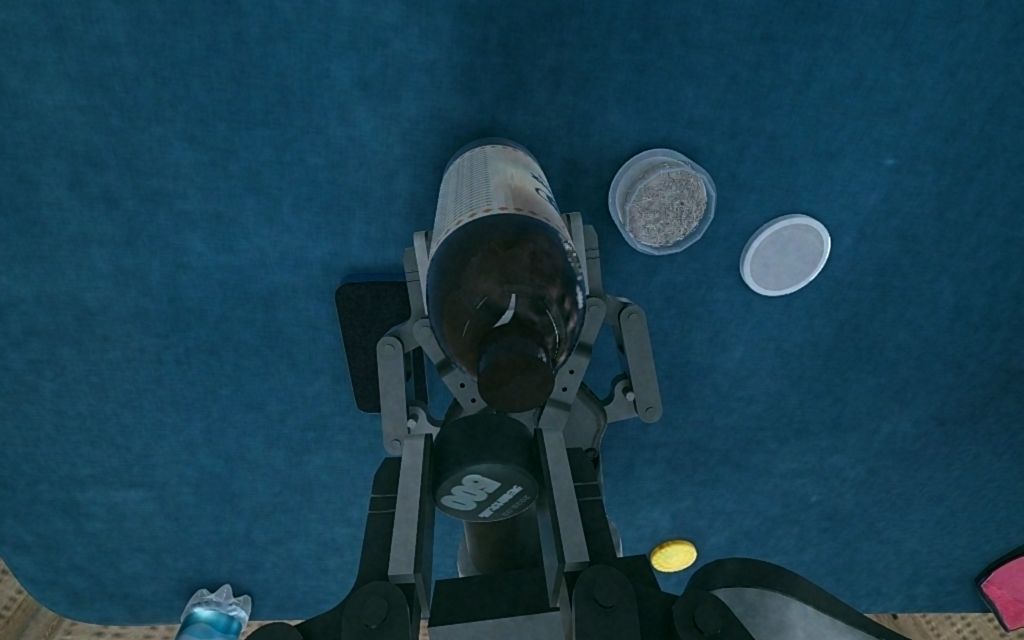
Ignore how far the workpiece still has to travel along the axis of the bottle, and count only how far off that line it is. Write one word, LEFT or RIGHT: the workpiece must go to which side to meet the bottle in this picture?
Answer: RIGHT

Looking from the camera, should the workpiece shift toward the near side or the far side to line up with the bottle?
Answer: Near side

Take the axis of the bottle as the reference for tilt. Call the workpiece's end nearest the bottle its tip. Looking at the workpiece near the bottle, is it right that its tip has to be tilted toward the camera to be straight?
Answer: No
